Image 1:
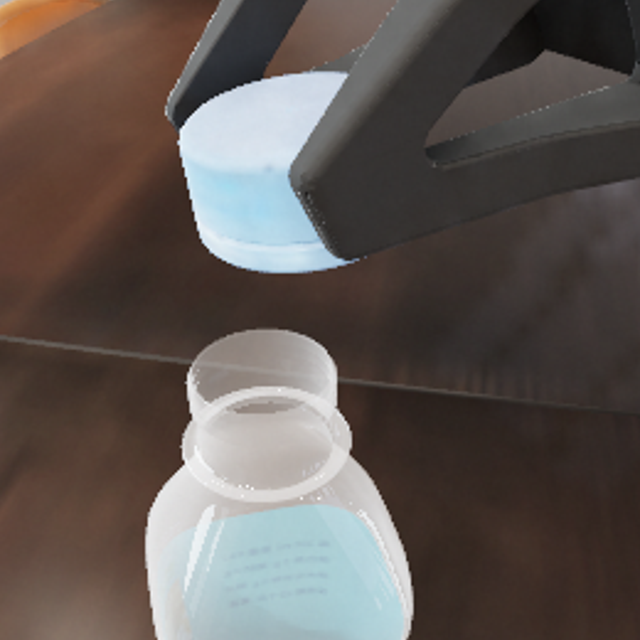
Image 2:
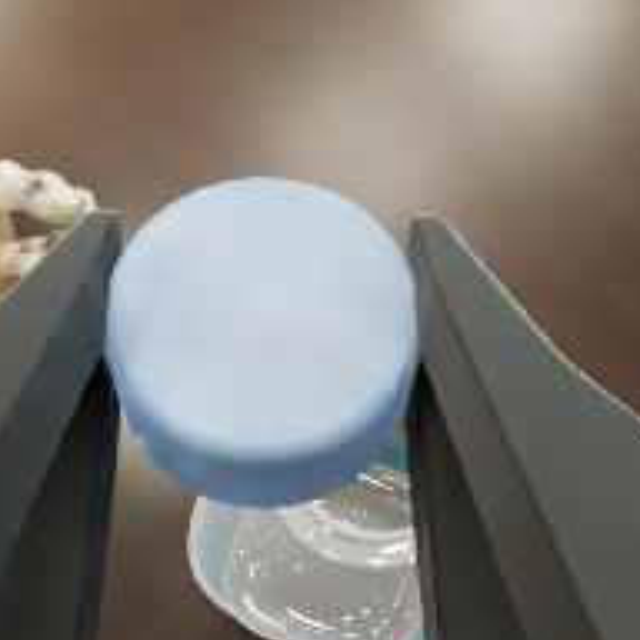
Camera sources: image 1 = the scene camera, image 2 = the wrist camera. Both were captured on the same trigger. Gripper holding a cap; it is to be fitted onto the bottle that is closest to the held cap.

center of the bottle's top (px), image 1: (261, 371)
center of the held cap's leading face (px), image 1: (307, 213)
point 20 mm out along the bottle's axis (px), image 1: (254, 273)
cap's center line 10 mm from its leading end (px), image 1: (297, 148)
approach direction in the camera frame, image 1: [0.10, 0.83, 0.55]
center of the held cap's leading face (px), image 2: (264, 372)
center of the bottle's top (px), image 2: (383, 439)
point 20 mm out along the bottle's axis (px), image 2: (397, 405)
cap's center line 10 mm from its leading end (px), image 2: (262, 333)
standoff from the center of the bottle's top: 36.9 mm
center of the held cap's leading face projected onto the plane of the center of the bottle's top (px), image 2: (268, 443)
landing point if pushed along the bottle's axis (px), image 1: (314, 416)
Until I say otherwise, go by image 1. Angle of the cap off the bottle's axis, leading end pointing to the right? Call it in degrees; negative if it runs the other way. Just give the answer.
5.9
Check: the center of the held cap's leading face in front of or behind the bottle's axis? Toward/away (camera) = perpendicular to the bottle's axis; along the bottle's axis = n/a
in front
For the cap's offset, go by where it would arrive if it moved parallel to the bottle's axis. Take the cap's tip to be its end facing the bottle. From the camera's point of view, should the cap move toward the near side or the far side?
Toward the far side.
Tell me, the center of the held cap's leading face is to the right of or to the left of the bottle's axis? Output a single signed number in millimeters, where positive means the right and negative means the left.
8.6
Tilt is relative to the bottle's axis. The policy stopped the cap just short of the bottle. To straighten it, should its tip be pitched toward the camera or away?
Its tip should be pitched toward the camera.
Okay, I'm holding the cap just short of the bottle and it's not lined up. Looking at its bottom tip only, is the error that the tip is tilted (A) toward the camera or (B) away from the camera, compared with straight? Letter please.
B
